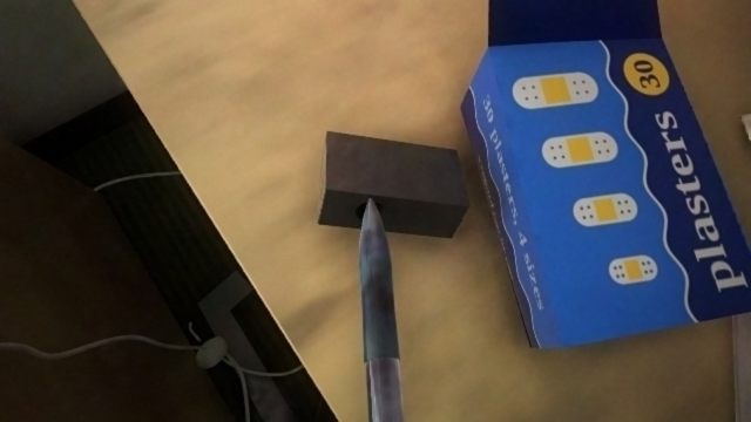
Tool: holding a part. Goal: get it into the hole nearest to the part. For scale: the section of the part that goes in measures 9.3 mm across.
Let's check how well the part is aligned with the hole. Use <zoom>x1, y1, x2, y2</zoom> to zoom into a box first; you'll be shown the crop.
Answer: <zoom>280, 140, 460, 320</zoom>
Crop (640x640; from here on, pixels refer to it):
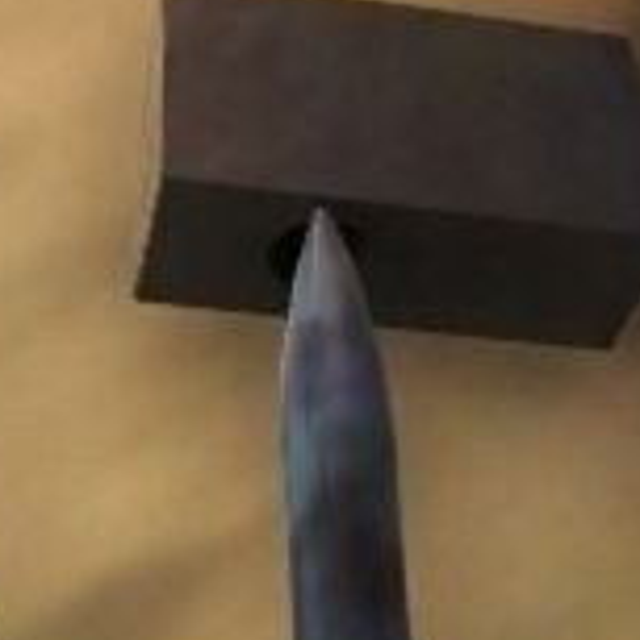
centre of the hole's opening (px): (320, 257)
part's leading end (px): (321, 212)
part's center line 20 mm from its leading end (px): (336, 417)
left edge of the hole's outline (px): (267, 260)
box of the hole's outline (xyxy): [267, 221, 374, 291]
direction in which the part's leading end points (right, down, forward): [-0.07, -0.89, 0.46]
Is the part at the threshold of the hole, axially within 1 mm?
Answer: yes
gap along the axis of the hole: 1 mm
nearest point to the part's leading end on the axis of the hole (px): (321, 263)
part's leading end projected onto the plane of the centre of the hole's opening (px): (320, 206)
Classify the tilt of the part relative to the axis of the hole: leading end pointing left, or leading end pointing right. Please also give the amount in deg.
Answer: 0°
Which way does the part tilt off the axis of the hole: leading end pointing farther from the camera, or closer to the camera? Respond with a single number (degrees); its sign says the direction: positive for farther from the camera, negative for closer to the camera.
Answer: -14
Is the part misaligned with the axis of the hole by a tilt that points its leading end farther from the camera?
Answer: no
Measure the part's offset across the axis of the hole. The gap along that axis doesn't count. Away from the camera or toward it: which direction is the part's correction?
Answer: Away from the camera.
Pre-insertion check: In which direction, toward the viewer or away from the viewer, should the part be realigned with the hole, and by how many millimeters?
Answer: Away from the viewer, 7 mm
